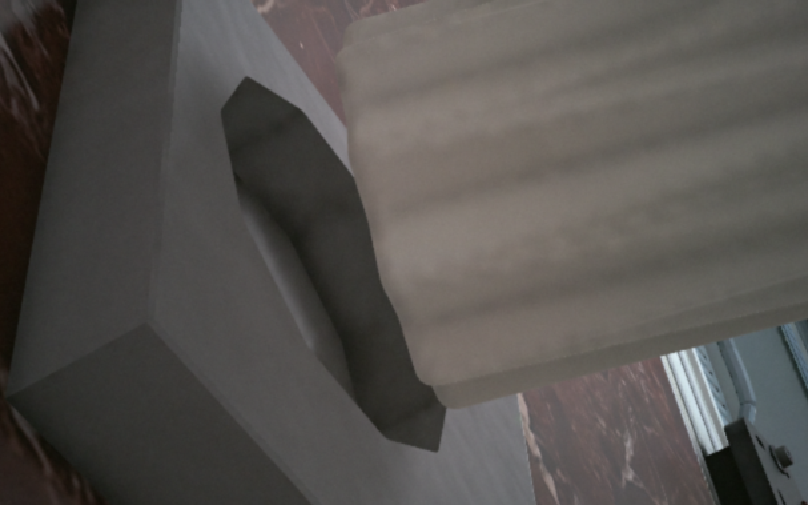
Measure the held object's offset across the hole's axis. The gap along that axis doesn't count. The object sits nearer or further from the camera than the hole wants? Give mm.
Nearer, 1.8 mm.
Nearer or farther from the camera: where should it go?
farther
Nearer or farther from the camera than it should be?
nearer
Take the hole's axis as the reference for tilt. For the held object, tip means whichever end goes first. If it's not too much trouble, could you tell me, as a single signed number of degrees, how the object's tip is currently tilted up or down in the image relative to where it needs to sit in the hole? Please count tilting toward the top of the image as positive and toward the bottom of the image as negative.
+13°
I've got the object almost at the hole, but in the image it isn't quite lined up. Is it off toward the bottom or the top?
top
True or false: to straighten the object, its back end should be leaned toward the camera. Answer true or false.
true
